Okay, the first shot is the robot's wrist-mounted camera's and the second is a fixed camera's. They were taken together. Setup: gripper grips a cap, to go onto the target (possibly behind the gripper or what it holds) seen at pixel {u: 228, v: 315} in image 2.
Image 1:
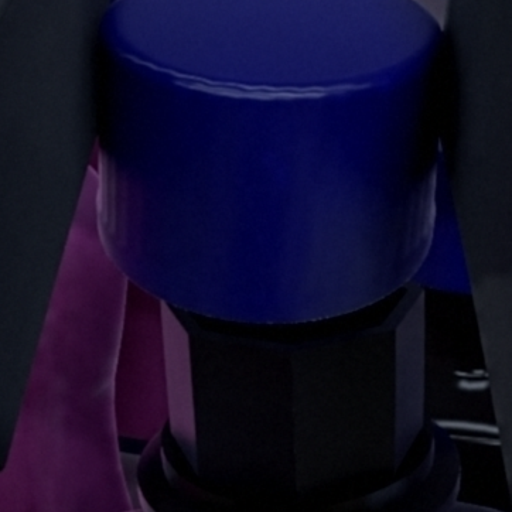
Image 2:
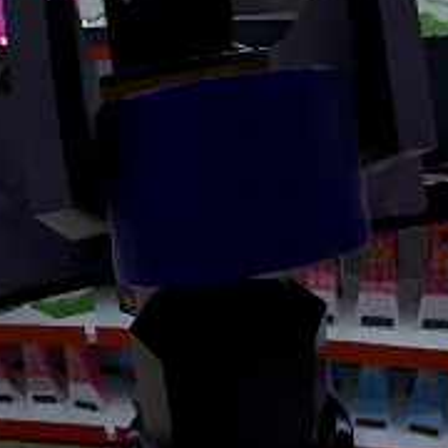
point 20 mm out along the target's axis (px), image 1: [285, 74]
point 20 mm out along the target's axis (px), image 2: [220, 148]
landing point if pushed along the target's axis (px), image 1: [268, 297]
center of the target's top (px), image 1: [292, 294]
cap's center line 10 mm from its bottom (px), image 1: [269, 117]

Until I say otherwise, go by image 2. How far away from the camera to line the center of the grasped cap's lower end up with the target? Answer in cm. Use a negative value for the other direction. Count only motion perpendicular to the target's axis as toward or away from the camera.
-0.07

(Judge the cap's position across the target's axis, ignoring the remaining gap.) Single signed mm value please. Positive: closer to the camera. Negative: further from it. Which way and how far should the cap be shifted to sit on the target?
0.7
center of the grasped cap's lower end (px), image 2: [243, 253]

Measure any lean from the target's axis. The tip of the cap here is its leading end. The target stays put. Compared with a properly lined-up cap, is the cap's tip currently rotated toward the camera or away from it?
The tip is rotated 16° toward the camera.

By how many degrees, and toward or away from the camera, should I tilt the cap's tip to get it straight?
16 degrees, away from the camera.
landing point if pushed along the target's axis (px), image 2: [246, 310]
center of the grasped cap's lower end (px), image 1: [265, 219]

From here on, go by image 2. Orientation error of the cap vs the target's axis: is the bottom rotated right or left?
right

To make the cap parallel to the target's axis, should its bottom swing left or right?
left

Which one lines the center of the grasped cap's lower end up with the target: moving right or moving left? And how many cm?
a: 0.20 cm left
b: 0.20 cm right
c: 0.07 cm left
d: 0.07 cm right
a

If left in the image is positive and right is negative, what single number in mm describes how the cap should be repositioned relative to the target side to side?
+2.0 mm

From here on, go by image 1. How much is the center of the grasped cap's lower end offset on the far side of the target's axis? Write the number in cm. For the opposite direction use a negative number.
-0.04
